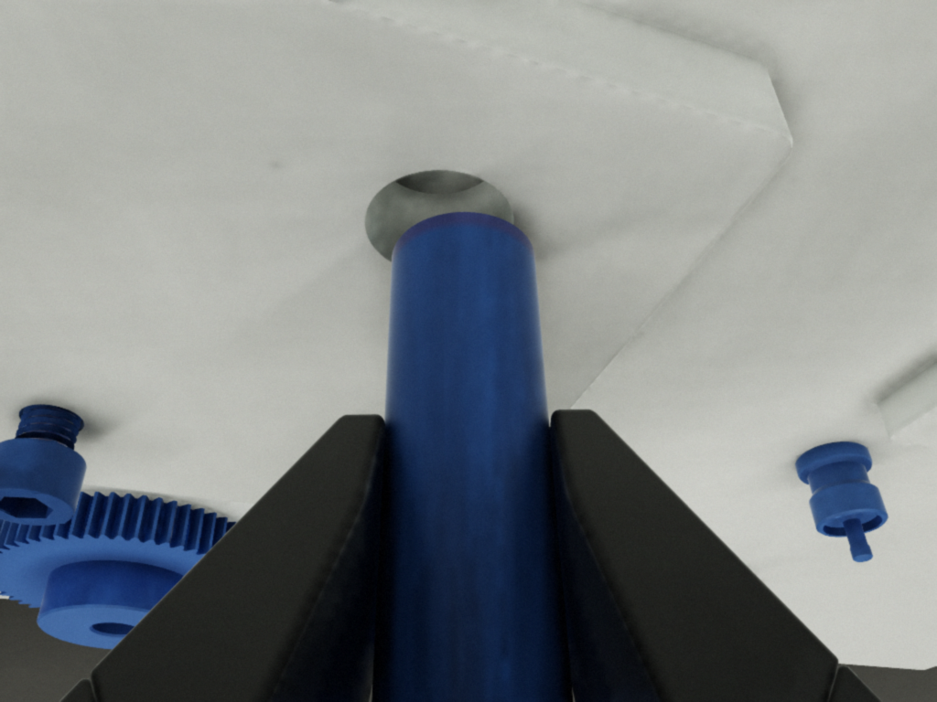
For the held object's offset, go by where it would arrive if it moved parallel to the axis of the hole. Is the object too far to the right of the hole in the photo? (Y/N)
Y
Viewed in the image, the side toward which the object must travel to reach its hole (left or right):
Left
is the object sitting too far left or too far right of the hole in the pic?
too far right
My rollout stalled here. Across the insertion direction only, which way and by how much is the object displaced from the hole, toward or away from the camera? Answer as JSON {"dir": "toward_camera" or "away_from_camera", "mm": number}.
{"dir": "away_from_camera", "mm": 1.6}
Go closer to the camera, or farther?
Closer.
